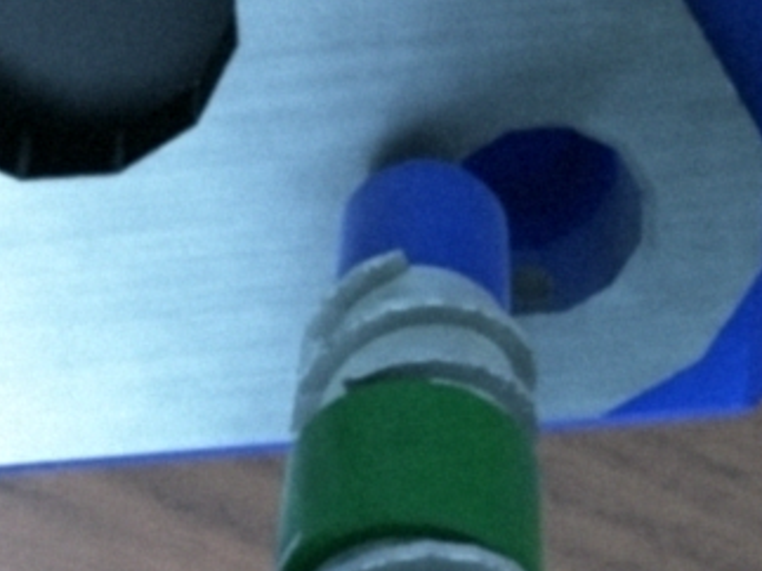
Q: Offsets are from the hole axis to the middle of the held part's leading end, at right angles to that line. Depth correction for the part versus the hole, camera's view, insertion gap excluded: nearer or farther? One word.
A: farther
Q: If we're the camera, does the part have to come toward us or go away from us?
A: away from us
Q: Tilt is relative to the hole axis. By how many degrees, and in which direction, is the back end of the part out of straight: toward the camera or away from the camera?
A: 3°, away from the camera
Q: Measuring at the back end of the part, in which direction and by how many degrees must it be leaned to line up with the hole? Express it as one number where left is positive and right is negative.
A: -8°
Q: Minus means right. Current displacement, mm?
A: 10 mm
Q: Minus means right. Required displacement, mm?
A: -10 mm
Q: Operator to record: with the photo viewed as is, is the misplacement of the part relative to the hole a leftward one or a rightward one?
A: Leftward
